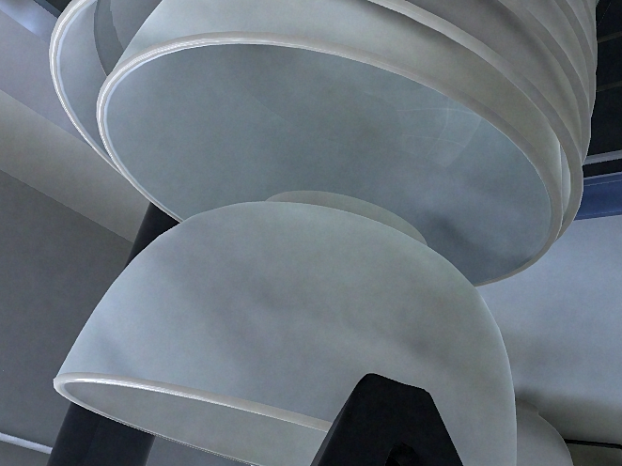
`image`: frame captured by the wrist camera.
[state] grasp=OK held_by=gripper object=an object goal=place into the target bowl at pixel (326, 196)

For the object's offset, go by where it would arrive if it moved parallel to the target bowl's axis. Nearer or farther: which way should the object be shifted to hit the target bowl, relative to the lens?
Nearer
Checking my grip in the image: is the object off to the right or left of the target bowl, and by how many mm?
Right, 7.2 mm
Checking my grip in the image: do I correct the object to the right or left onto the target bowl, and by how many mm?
Left, 7.2 mm
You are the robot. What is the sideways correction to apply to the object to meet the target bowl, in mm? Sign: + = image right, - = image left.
-7.2 mm
